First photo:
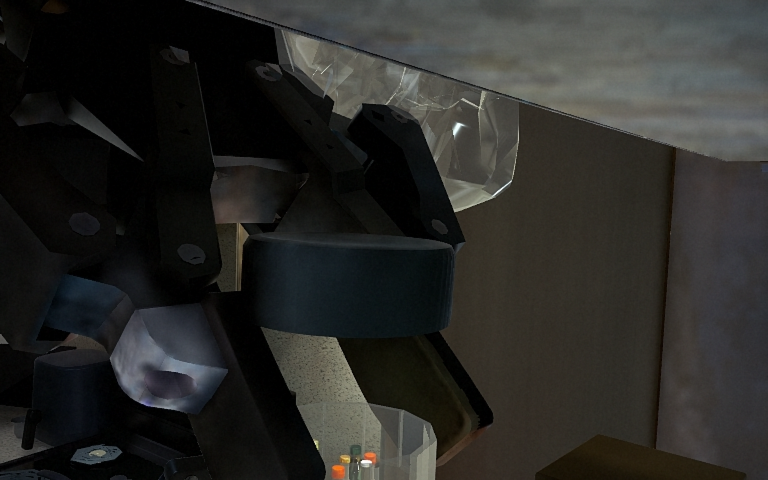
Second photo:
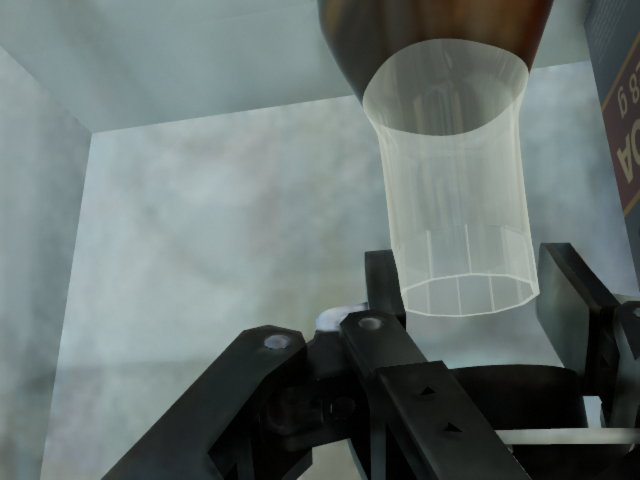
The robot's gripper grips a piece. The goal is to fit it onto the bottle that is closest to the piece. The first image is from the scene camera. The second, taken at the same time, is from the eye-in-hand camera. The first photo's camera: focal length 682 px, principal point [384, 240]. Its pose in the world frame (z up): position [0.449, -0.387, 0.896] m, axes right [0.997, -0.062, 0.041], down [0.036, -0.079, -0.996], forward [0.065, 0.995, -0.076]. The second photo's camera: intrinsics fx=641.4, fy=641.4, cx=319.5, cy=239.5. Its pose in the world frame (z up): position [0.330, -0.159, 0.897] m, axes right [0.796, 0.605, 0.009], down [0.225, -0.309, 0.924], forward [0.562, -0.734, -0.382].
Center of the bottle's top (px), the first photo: [344, 429]
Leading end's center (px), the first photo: [345, 316]
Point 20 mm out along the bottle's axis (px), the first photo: [348, 327]
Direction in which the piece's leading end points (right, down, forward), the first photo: [-0.05, 1.00, 0.07]
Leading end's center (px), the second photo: [484, 382]
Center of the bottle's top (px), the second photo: [465, 297]
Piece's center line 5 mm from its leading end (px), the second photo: [487, 404]
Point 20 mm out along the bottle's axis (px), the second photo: [473, 378]
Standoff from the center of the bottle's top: 21.4 mm
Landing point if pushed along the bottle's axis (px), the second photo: [475, 293]
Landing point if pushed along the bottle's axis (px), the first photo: [341, 422]

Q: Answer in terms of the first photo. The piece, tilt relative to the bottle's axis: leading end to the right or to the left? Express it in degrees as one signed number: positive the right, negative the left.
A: -1

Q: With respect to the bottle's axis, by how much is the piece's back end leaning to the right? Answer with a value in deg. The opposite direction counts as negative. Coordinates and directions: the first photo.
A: 1

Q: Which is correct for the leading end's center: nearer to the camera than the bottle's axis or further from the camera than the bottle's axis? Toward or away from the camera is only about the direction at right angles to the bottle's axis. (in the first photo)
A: Further

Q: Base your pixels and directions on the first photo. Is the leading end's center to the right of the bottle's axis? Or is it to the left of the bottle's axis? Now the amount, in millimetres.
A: Left, 0.6 mm

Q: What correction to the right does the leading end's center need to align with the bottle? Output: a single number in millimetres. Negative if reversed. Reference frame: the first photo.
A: 0.6

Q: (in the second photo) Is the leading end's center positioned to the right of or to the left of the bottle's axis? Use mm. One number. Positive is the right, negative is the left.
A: 2.5
